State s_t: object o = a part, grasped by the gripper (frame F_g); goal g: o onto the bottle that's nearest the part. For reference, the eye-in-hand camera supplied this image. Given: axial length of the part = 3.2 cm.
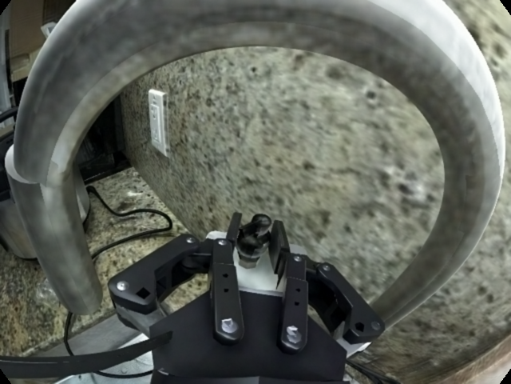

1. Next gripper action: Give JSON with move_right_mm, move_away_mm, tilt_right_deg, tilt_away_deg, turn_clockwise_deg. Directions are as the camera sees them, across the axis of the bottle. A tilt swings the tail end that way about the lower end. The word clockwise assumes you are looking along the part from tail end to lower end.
{"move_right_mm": -0.5, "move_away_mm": 0.2, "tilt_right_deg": -7, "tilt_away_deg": 0, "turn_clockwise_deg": 0}
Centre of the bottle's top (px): (249, 253)
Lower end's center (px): (251, 246)
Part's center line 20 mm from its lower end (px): (258, 229)
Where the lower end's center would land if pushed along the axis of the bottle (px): (249, 253)
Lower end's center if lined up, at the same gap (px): (250, 245)
